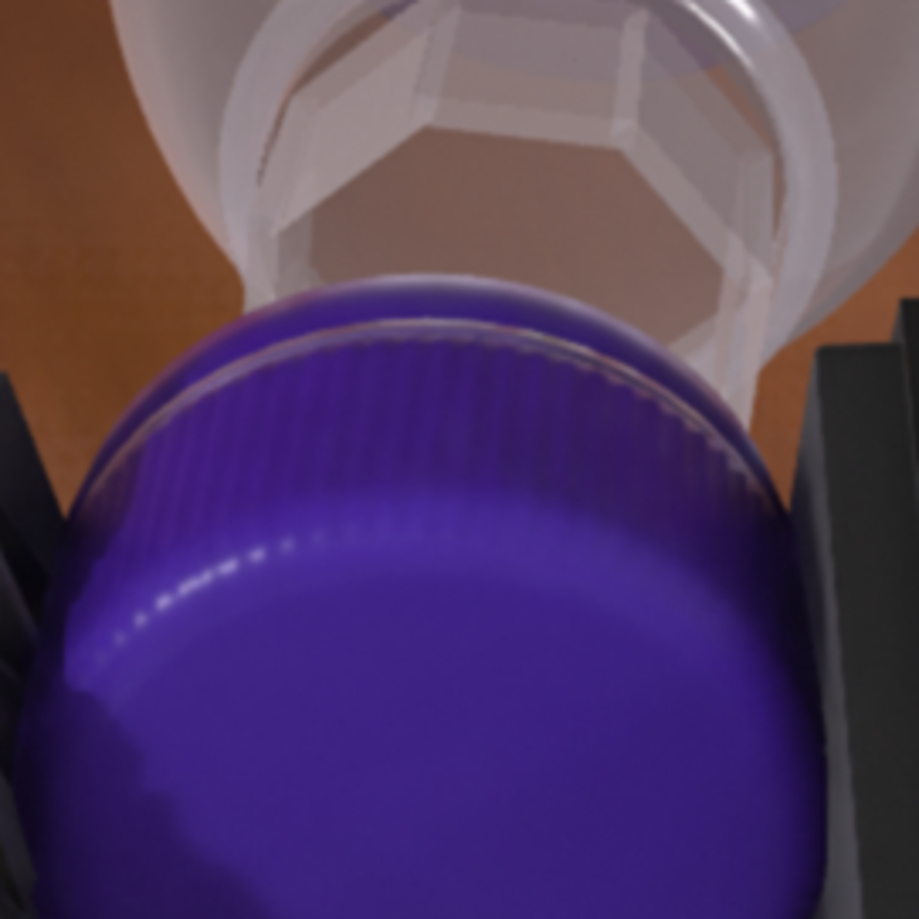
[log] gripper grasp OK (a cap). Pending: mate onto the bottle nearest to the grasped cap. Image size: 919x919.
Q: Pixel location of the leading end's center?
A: (428,590)
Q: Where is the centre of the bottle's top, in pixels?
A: (501,342)
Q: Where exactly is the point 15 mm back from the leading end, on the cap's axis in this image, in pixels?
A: (425,831)
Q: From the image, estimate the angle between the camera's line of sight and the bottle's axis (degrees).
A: 30°
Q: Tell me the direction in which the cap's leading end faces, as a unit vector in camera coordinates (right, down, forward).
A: [0.00, -0.50, 0.87]
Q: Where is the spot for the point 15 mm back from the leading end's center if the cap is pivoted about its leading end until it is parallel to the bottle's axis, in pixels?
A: (387,827)
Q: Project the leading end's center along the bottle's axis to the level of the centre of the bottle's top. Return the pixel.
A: (459,413)
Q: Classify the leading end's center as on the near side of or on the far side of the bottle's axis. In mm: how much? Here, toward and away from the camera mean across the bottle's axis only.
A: far side, 4 mm
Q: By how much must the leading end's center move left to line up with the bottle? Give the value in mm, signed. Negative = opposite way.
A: -1
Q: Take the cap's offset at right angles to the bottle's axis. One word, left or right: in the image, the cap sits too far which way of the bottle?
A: left
